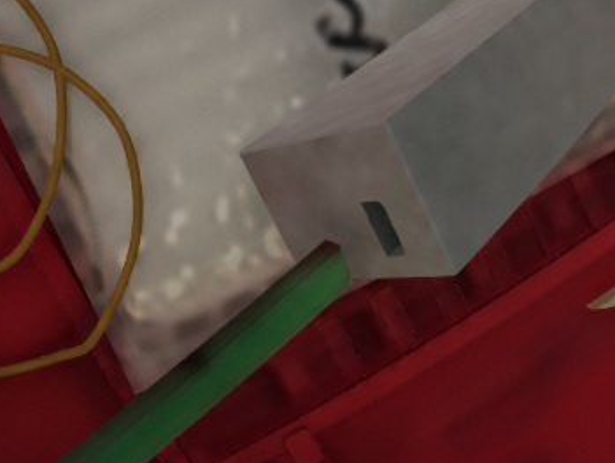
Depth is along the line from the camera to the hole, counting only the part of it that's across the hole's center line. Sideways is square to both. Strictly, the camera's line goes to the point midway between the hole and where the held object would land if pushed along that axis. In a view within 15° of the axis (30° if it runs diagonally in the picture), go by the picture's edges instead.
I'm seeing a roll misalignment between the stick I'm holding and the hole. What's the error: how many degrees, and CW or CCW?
25° CW
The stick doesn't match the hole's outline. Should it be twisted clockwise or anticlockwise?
anticlockwise
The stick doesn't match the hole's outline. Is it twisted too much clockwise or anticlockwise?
clockwise
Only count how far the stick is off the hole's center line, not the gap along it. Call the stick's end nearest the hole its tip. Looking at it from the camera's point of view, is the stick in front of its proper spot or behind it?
behind
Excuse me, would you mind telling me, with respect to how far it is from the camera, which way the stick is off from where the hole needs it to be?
Too far from the camera
